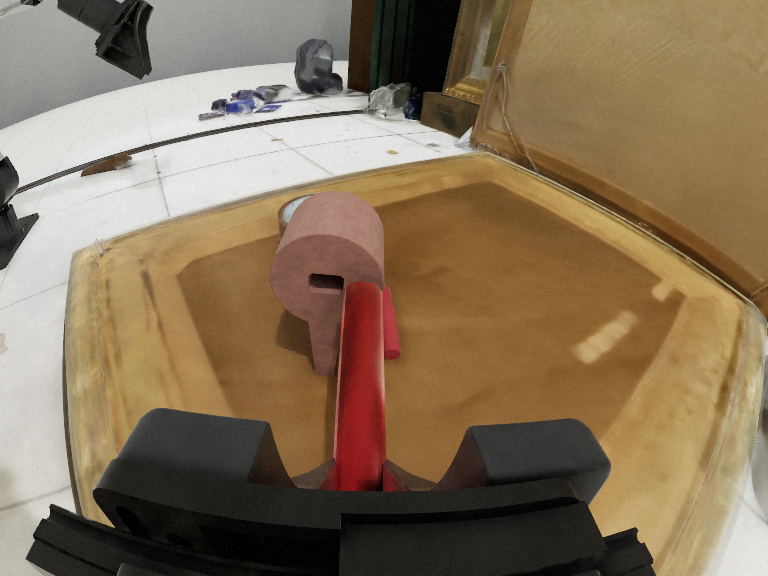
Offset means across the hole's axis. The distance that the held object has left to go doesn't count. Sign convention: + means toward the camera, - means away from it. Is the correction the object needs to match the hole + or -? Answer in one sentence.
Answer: The correction is -.
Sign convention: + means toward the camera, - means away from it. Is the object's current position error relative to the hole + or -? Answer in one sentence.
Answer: The error is +.
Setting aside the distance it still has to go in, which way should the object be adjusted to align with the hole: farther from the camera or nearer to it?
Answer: Farther
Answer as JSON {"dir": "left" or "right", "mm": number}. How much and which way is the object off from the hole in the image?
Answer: {"dir": "right", "mm": 22}
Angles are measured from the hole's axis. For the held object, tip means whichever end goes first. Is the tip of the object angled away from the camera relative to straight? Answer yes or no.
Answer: no
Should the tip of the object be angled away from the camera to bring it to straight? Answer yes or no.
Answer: yes
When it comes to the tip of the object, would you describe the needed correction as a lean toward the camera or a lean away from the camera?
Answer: Away
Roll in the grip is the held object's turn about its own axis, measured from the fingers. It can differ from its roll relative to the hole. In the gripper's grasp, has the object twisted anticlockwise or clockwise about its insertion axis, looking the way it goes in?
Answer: Clockwise
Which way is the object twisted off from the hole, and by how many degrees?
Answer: Clockwise, 7°
